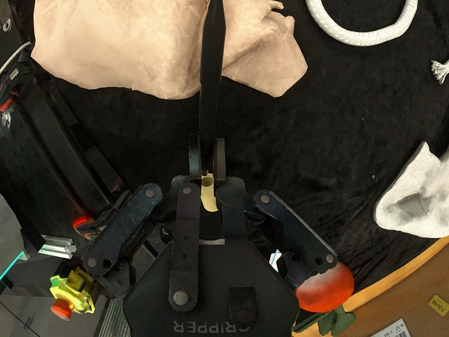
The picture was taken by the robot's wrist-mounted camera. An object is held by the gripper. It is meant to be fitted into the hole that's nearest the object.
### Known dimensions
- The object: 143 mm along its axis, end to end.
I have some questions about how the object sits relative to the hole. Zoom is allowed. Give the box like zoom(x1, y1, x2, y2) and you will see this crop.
zoom(150, 130, 250, 230)
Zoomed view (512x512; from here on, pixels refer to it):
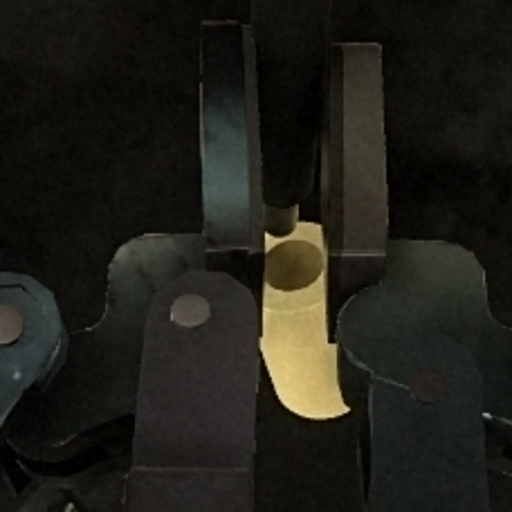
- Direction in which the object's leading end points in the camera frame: [-0.10, 0.51, 0.85]
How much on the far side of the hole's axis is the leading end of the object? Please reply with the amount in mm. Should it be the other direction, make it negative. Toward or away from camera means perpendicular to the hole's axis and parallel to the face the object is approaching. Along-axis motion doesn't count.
-1
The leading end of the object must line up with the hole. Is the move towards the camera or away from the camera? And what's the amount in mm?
Away, 1 mm
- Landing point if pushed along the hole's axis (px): [292, 267]
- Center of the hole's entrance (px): [292, 265]
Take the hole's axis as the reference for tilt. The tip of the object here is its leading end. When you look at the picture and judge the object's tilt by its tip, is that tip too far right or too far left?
The tip is too far left.
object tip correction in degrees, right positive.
9.2
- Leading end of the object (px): [278, 221]
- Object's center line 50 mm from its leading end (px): [289, 27]
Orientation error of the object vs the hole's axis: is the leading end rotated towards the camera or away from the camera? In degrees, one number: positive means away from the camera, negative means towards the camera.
+14.4
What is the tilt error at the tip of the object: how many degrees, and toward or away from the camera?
14.4° away from the camera
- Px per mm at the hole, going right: 5.8
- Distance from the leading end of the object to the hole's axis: 1 mm
